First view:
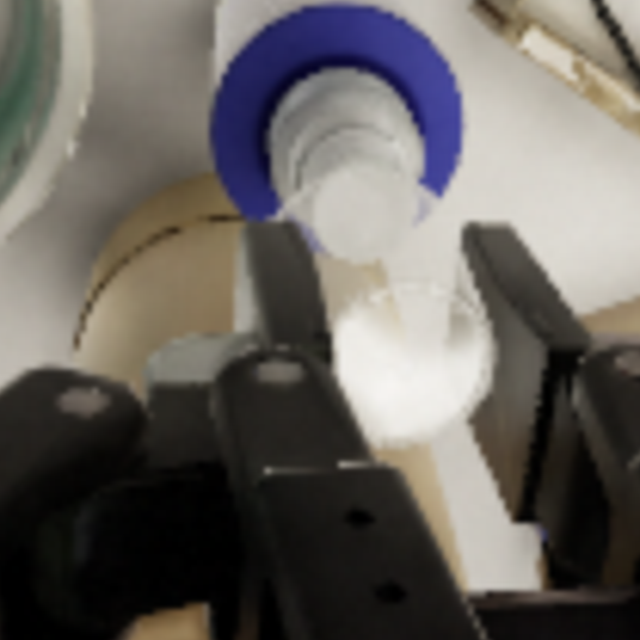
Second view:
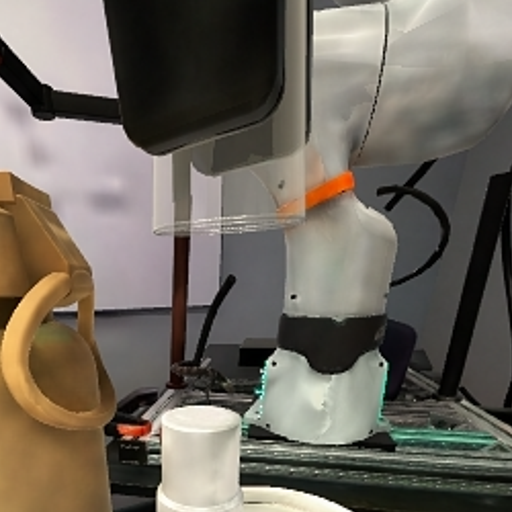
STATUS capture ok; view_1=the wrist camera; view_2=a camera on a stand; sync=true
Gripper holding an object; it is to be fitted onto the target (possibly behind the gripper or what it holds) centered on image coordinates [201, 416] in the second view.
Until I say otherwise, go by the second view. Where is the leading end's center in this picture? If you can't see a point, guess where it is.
(227, 229)
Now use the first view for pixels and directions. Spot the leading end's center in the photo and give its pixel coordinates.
(359, 264)
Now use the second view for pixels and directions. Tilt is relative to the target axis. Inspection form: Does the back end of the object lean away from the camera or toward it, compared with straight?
The back end leans 4° toward the camera.
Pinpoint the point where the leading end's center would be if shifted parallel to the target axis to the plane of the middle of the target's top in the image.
(220, 412)
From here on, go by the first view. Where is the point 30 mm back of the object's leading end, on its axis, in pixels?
(400, 356)
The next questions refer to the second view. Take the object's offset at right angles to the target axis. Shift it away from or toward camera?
Toward
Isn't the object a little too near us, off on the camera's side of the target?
No
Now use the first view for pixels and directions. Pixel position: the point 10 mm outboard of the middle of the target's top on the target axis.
(369, 231)
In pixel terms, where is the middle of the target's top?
(363, 211)
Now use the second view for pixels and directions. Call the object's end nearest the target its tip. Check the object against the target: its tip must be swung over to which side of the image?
Left
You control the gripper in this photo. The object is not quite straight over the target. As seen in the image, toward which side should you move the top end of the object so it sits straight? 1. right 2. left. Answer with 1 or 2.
1
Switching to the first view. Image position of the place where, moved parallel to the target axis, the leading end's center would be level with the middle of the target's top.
(339, 191)
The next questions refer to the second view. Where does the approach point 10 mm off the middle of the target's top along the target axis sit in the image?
(201, 369)
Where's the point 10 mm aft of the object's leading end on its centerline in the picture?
(227, 160)
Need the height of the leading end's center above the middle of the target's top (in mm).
34.8 mm
